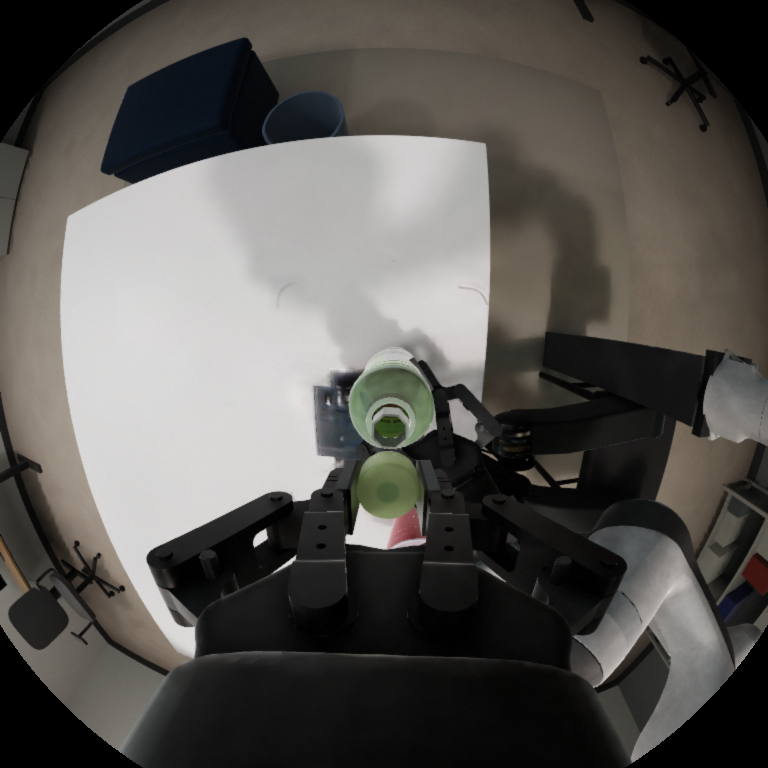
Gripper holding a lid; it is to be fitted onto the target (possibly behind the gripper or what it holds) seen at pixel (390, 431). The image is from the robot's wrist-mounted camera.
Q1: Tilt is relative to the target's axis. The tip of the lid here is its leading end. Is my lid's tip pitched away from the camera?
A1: Yes.
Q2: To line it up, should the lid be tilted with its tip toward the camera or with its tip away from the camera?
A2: Tilt it 8° with its tip toward the camera.
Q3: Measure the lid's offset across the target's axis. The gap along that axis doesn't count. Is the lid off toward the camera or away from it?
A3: away
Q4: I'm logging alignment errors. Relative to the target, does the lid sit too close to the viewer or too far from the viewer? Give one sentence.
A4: It sits too far from the viewer.
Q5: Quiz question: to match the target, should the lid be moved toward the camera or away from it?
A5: Toward it
